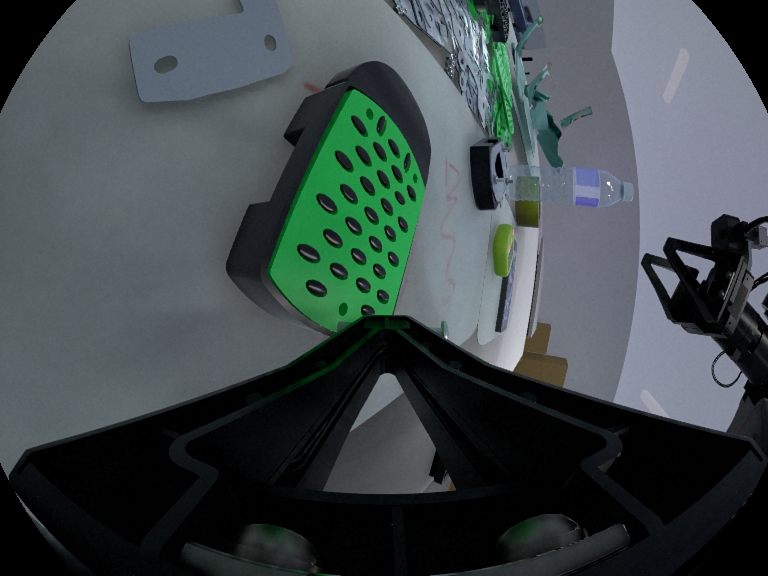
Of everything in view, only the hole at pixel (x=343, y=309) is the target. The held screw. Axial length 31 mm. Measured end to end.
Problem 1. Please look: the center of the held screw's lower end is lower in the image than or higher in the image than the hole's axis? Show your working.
Leading end at (338, 327), hole at (343, 309)
Gap along the axis ≈ 4.2 mm
Pushed straight in, it lands at (328, 324)
Its miss has a component of 18.7 px down in the image
Scale that way ≈ 3.29 px/mm
Offset = 18.7 / 3.29 = 5.7 mm
So: lower
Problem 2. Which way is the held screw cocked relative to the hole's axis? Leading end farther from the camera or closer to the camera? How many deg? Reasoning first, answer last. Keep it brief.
If it were straight, the held screw would be seen about 51° from end-on
It's seen about 74° from end-on
Its back end leans 74 - 51 = 23° farther from the camera, so its leading end points closer to the camera
So: 23 degrees closer
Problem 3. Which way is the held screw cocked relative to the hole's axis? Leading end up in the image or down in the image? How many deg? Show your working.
Leading end at (338, 327)
30 mm back along its center line: (444, 335)
If it were straight, that would be at (436, 352)
The difference has a component of 18.6 px up in the image
At about 3.9 px/mm, that's 18.6 / 3.9 = 4.8 mm
Its back end leans asin(4.8 / 30) = 9° that way, so its leading end points down in the image
So: 9 degrees down
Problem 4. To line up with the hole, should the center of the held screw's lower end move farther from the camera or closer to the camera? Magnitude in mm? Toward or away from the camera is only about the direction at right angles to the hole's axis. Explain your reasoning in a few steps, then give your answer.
Leading end at (338, 327), hole at (343, 309)
Gap along the axis ≈ 4.2 mm
Pushed straight in, it lands at (328, 324)
Its miss has a component of 10.8 px closer to the camera
Scale that way ≈ 2.11 px/mm
Offset = 10.8 / 2.11 = 5.1 mm
So: 5.1 mm farther
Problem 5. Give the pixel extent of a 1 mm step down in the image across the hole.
3.2
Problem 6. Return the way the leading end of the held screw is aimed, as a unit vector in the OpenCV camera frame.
[-0.99, -0.05, 0.13]
